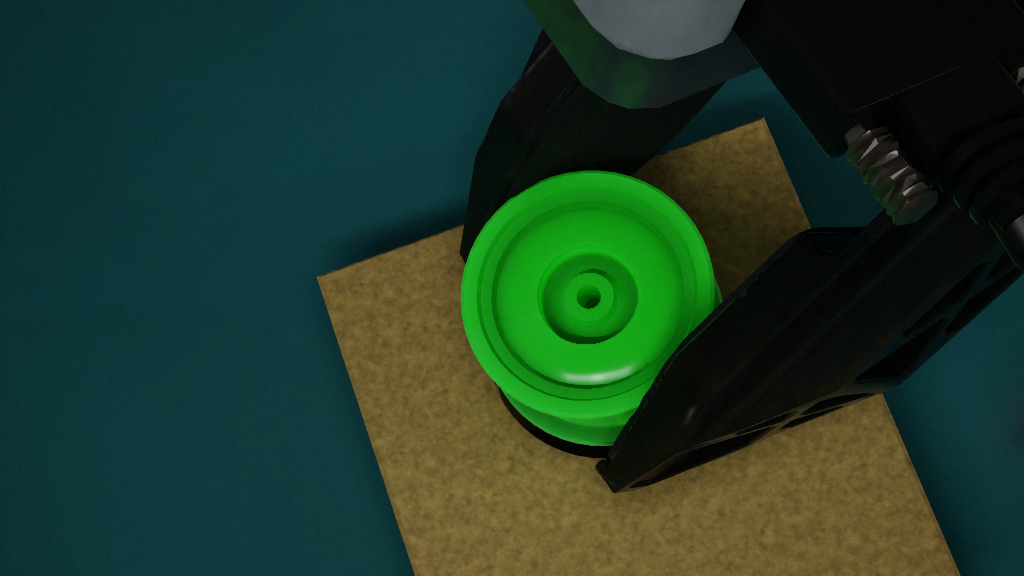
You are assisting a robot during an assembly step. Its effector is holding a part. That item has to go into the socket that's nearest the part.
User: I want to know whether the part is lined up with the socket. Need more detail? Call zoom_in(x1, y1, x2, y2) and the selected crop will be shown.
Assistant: zoom_in(380, 40, 830, 490)
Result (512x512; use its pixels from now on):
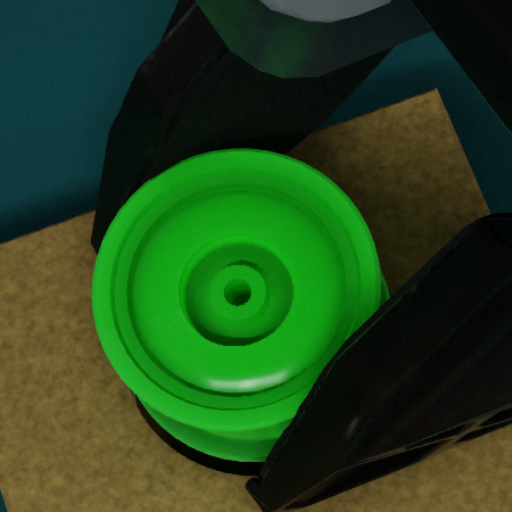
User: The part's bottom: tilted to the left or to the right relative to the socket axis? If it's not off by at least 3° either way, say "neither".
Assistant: Right
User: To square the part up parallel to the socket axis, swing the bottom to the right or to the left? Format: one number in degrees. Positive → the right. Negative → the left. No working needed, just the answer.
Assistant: -4
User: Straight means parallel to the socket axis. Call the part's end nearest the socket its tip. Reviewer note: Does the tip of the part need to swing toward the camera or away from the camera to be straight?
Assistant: The tip needs to swing 6° toward the camera.
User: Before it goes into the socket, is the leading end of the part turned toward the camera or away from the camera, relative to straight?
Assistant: away
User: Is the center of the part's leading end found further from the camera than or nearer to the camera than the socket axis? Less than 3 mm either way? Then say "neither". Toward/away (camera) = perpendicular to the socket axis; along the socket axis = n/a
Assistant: neither
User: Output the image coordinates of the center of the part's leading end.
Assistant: [256, 327]
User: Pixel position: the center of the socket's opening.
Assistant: [259, 345]
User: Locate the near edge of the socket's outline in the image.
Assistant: [285, 473]
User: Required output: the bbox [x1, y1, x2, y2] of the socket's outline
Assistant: [124, 219, 395, 475]
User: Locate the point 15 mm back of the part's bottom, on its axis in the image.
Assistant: [240, 298]
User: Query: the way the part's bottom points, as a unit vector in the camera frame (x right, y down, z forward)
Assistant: [0.16, 0.25, 0.95]
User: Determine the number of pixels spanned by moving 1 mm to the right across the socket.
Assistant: 7.9
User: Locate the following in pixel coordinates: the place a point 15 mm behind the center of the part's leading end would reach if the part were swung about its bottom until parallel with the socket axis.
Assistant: [246, 283]
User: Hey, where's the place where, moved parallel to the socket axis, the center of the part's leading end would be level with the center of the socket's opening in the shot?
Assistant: [260, 348]
